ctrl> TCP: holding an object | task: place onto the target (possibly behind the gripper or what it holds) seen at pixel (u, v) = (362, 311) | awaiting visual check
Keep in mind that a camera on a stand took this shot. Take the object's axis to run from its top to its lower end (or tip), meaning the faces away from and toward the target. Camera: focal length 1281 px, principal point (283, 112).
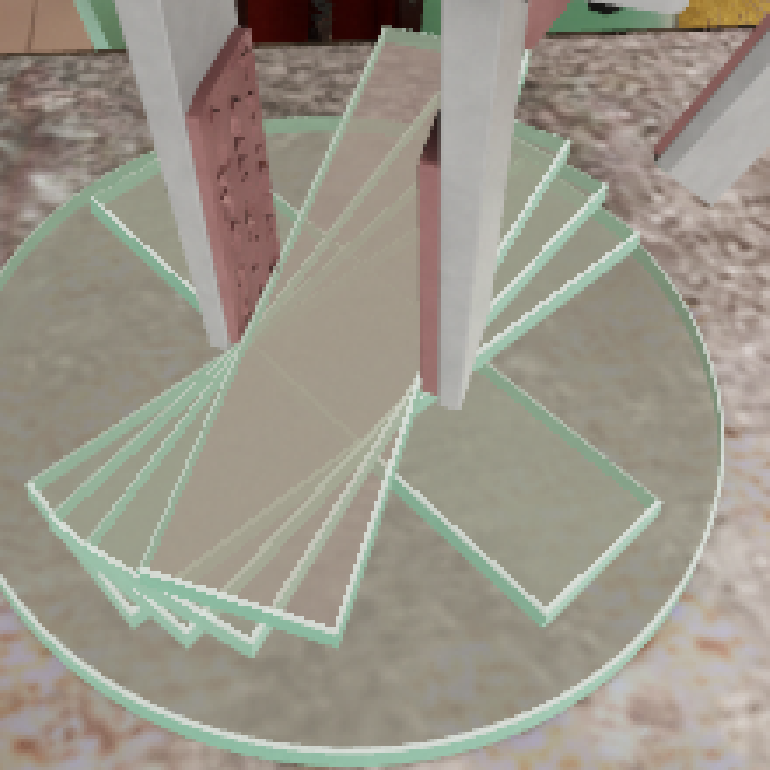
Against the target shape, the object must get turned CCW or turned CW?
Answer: CW
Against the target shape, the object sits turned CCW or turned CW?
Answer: CCW
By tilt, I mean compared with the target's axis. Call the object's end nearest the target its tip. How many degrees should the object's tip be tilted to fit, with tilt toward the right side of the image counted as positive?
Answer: -4°
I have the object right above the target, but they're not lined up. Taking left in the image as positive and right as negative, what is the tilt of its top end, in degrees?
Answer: 4°
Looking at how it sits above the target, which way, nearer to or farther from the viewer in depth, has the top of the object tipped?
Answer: Toward the viewer
